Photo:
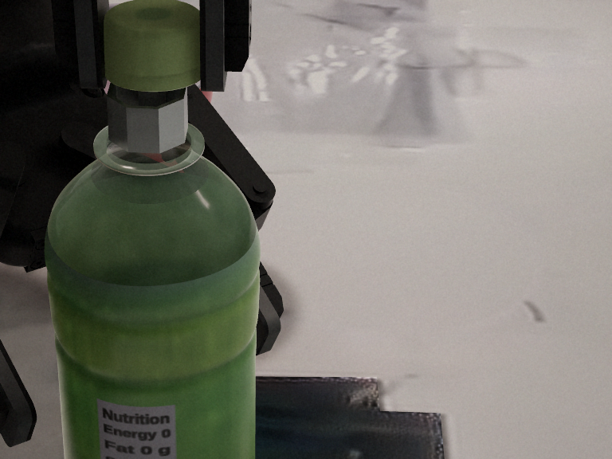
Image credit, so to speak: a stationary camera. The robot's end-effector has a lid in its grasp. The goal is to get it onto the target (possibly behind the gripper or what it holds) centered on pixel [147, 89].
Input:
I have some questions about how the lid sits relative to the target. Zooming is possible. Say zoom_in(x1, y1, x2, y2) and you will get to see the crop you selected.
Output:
zoom_in(50, 10, 200, 160)
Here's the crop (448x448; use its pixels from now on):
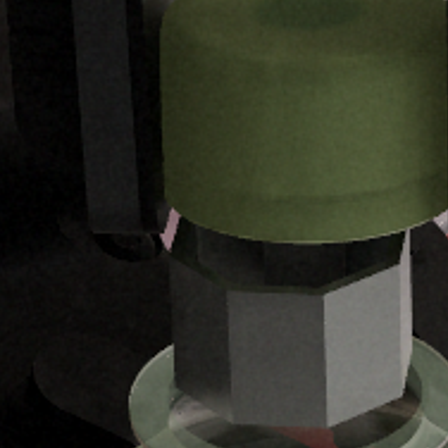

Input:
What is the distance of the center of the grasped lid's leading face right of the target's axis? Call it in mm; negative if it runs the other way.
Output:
+2.4

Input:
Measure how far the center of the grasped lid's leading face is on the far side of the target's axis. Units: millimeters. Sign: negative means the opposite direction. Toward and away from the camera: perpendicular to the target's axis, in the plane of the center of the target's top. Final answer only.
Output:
+5.8

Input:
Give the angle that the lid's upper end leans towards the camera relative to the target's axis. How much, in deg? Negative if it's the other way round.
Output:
-6.1
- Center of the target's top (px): (289, 236)
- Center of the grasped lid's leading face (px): (313, 185)
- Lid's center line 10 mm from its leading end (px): (310, 89)
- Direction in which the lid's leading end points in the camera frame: [-0.02, 0.89, 0.46]
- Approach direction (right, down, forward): [-0.02, 0.83, 0.55]
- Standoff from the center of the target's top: 2.4 mm
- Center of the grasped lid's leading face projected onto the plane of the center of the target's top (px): (313, 206)
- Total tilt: 6.1 degrees
